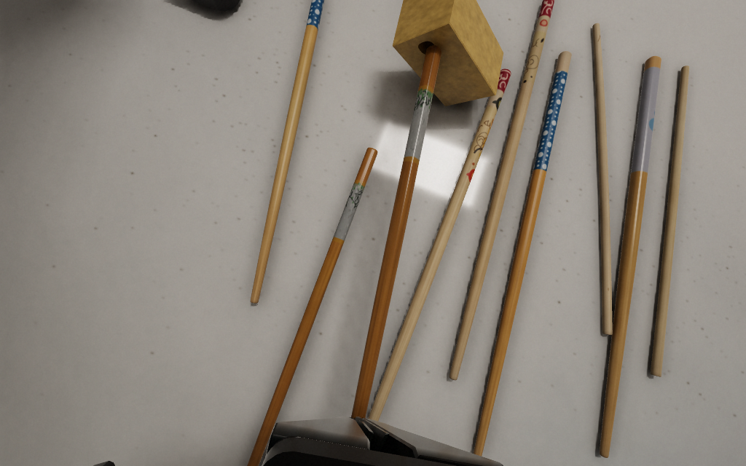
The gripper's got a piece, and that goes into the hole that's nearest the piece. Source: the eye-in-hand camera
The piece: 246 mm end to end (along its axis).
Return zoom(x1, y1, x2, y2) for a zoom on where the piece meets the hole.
zoom(390, 10, 490, 110)
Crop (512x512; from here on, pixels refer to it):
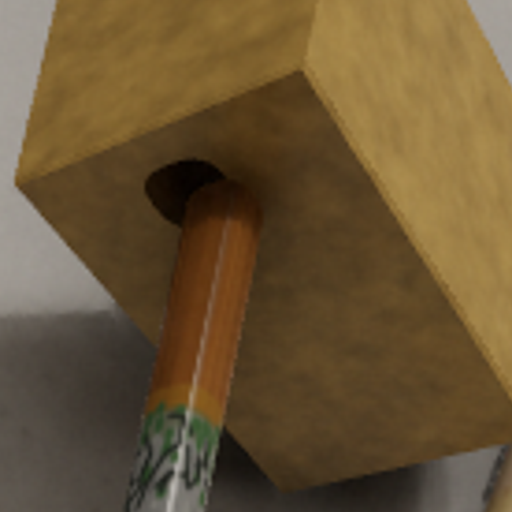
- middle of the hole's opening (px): (190, 194)
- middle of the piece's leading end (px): (227, 202)
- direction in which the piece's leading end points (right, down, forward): [0.21, -0.97, 0.13]
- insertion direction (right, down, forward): [0.22, -0.96, 0.15]
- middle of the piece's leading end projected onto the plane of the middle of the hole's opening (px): (228, 198)
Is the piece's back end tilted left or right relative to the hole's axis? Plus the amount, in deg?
0 degrees
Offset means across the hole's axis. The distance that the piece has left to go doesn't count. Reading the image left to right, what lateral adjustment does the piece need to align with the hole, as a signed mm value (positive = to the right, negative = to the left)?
-3.5 mm
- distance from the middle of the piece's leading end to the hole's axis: 0.35 cm
